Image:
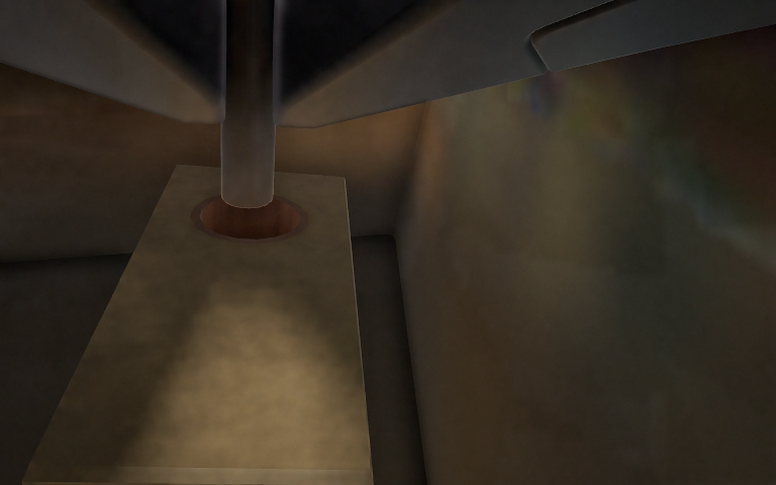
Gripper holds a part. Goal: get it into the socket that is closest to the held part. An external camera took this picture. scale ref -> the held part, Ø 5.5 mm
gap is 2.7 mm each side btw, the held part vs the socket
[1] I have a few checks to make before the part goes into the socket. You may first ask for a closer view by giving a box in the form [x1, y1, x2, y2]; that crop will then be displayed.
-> [80, 0, 430, 350]
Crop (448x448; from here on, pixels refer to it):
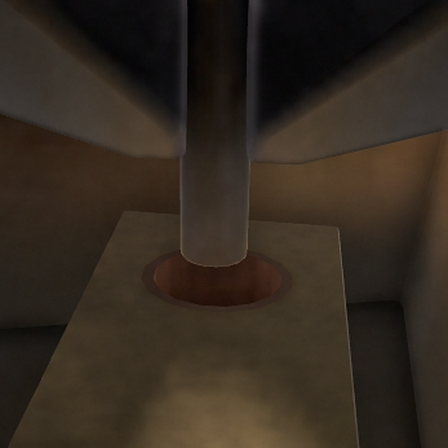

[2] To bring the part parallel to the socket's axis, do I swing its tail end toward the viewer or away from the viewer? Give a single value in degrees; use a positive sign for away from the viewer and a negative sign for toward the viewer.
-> -3.5

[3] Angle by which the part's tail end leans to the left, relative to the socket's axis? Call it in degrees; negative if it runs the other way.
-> +0.6

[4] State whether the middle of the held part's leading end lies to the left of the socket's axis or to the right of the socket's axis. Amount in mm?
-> Left, 0.4 mm

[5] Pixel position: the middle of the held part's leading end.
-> (214, 257)

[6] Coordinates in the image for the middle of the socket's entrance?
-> (218, 276)

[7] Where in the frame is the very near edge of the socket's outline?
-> (217, 306)

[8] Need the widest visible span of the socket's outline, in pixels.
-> 128 px

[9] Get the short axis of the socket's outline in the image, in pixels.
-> 56 px

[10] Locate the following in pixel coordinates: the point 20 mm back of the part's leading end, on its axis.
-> (217, 10)

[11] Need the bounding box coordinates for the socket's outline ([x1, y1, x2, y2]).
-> [152, 250, 281, 306]

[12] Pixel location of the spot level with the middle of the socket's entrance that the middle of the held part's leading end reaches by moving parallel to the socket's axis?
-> (213, 279)
